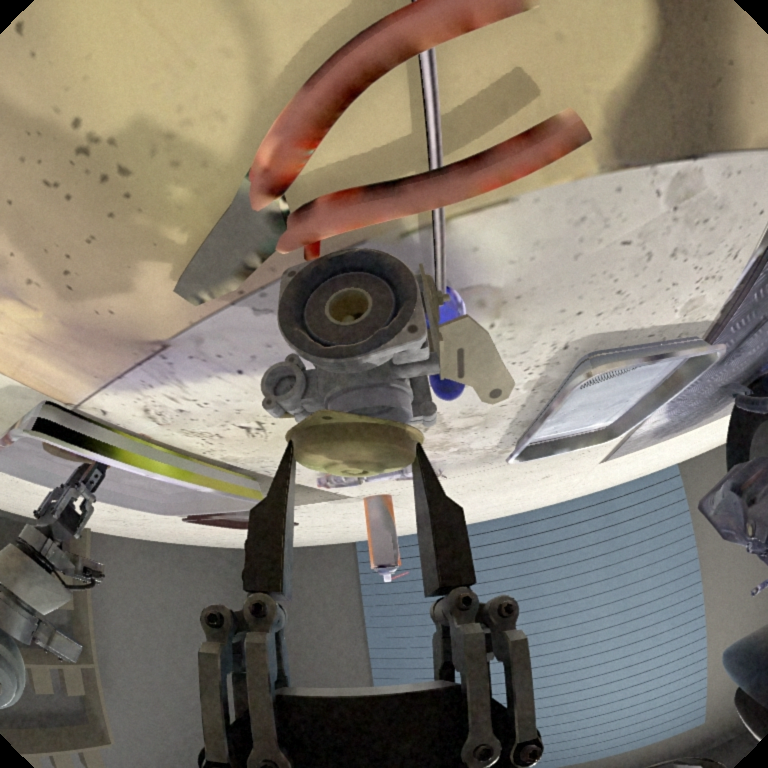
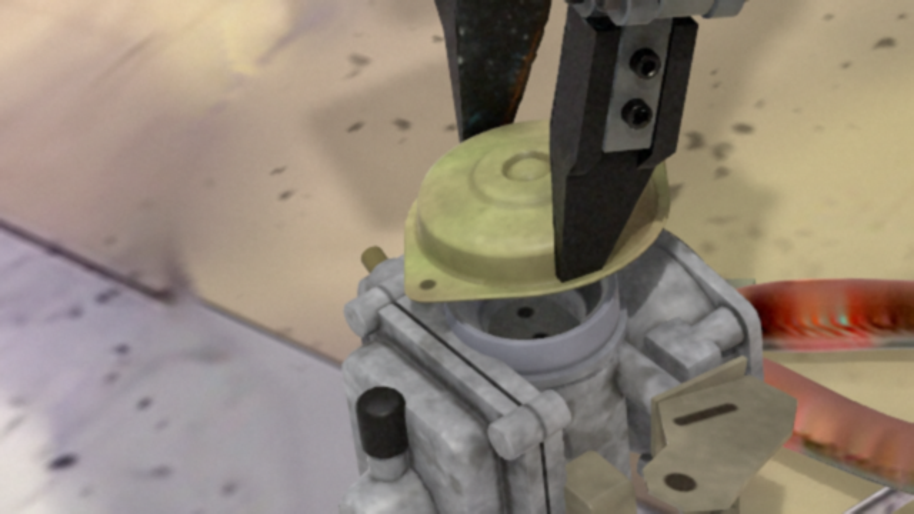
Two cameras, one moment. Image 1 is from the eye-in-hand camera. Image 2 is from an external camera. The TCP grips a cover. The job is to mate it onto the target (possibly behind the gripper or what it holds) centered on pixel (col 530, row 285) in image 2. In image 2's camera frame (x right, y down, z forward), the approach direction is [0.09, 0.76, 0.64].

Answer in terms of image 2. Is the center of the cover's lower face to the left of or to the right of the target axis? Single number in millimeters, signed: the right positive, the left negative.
2.7
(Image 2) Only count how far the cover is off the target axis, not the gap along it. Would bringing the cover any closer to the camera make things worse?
No
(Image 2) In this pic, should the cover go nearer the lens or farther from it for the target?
Nearer
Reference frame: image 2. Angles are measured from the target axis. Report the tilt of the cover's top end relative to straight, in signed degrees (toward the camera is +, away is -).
-4.4°
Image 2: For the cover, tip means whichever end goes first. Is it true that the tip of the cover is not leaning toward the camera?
No
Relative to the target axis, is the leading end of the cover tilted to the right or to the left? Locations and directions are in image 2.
Right
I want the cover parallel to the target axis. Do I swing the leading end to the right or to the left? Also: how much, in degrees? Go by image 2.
Left, 3.6°
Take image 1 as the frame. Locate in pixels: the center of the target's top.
(371, 422)
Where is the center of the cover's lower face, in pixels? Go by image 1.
(354, 441)
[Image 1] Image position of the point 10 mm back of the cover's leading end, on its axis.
(354, 466)
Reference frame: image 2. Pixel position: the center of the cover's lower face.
(536, 216)
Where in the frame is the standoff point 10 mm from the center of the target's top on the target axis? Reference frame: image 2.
(526, 246)
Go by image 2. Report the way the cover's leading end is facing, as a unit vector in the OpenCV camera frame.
[0.16, 0.80, 0.58]
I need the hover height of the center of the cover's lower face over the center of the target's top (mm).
9.5 mm
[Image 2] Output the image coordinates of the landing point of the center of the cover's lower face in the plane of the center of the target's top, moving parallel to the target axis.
(540, 253)
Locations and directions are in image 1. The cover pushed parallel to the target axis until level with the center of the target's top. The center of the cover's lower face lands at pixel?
(352, 417)
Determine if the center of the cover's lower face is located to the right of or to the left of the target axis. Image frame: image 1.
Left
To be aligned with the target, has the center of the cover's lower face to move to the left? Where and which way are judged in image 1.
No
